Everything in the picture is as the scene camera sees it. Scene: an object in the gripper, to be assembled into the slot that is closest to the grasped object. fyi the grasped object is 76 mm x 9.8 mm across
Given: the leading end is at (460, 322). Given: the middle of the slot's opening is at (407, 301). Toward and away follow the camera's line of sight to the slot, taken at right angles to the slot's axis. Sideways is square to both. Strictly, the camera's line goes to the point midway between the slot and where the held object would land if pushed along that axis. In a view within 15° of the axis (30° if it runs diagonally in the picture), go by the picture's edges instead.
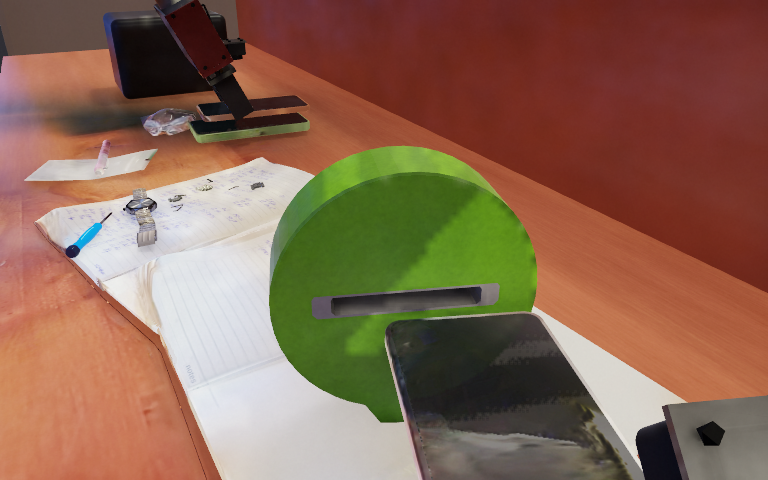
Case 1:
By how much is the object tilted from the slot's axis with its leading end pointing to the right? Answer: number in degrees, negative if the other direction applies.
0

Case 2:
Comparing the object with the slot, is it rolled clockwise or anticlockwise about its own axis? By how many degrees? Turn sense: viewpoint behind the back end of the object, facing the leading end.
Clockwise, 1°

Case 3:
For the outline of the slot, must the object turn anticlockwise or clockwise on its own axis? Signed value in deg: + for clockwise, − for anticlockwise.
-1

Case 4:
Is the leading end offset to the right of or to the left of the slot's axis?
Right

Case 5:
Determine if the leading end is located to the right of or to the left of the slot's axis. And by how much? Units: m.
Right, 0.020 m

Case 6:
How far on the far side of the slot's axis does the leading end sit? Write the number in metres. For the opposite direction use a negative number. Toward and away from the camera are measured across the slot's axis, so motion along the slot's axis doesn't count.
0.010
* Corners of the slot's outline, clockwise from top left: (330, 298), (481, 286), (480, 303), (331, 316)
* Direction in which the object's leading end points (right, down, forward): [-0.14, -0.43, 0.89]
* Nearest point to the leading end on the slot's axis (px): (415, 323)
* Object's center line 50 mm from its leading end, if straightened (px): (493, 391)
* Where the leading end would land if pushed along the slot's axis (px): (450, 300)
